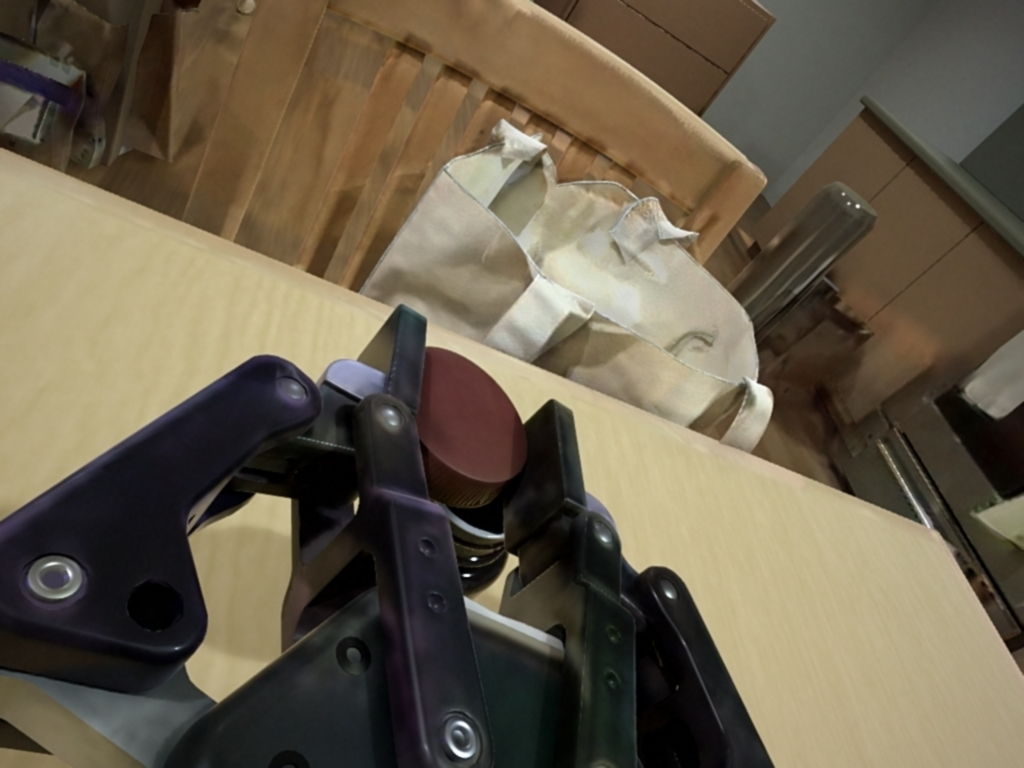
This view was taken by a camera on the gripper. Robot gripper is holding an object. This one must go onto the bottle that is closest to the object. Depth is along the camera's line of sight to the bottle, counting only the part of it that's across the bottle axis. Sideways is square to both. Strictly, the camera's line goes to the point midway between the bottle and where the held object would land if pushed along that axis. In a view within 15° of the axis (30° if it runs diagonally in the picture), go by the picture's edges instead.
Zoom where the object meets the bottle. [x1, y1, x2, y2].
[210, 268, 710, 768]
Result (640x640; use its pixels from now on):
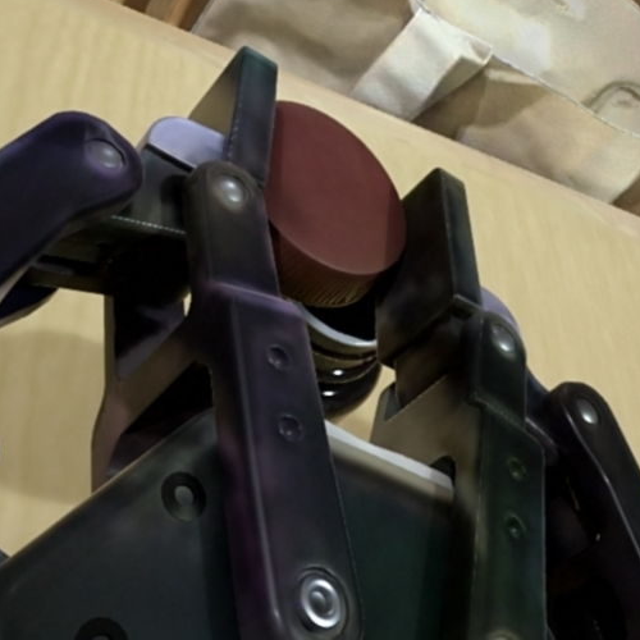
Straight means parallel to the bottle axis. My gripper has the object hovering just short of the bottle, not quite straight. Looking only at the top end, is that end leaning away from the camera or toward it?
Away from the camera.
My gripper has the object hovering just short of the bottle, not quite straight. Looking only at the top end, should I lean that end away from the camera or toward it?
Toward the camera.
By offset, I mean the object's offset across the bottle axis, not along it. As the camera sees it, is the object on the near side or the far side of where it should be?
the near side
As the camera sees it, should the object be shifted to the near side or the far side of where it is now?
the far side
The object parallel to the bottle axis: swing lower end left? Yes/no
no
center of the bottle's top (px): x=344, y=278
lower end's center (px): x=294, y=213
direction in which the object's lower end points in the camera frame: [-0.63, 0.58, 0.51]
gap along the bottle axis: 25.6 mm
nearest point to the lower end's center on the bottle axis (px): x=402, y=212
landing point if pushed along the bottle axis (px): x=239, y=285
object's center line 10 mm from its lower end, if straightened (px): x=317, y=182
